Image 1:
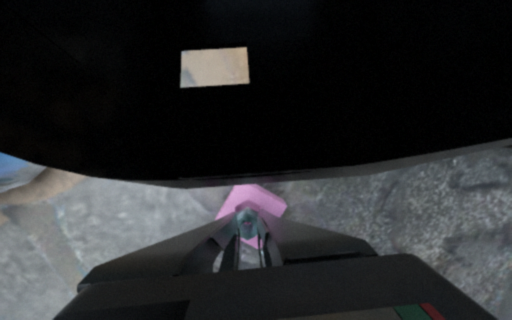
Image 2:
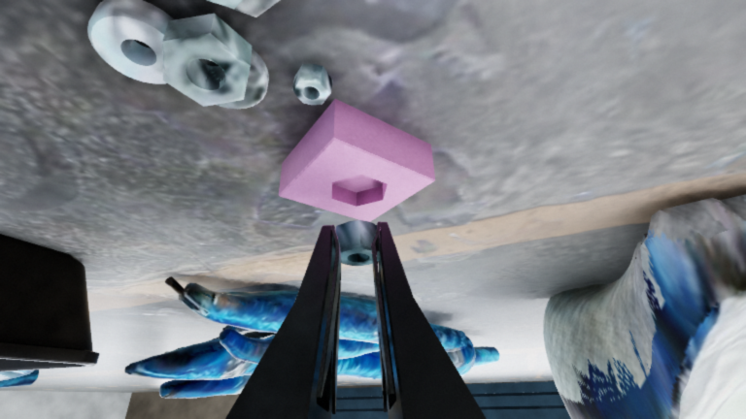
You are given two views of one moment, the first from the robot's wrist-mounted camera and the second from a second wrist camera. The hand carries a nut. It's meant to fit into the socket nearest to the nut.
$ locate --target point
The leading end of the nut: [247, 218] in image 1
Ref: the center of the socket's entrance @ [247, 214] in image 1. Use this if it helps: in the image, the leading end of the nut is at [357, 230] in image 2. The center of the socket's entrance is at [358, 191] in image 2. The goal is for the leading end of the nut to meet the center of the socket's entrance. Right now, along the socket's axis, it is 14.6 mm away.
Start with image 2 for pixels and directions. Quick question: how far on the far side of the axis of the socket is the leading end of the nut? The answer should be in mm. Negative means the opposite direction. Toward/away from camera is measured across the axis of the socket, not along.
3.2

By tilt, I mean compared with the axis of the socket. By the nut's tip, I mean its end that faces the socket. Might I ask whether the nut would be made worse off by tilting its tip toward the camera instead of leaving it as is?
No

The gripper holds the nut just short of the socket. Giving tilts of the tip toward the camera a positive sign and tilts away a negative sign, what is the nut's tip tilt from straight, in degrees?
-2.5°

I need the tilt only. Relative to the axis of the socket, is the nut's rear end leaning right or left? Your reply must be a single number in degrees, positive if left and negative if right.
-0.9

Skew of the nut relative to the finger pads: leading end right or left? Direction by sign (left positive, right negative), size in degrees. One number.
0.8
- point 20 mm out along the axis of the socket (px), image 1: [247, 227]
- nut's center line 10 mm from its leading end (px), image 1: [247, 226]
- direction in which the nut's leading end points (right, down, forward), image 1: [-0.03, -0.16, 0.99]
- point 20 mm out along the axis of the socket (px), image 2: [358, 240]
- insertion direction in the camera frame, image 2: [-0.02, -0.88, 0.47]
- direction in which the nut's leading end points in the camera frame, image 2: [-0.04, -0.86, 0.51]
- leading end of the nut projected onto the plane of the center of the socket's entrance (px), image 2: [357, 195]
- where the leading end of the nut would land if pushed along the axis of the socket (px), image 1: [247, 210]

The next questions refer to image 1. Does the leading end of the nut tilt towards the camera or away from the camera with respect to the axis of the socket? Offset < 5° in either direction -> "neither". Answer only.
neither

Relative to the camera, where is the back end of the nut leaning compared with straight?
Away from the camera

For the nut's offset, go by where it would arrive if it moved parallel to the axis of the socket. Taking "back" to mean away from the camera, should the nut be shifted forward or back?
back

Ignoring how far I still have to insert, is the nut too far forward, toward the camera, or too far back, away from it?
It's too far forward.
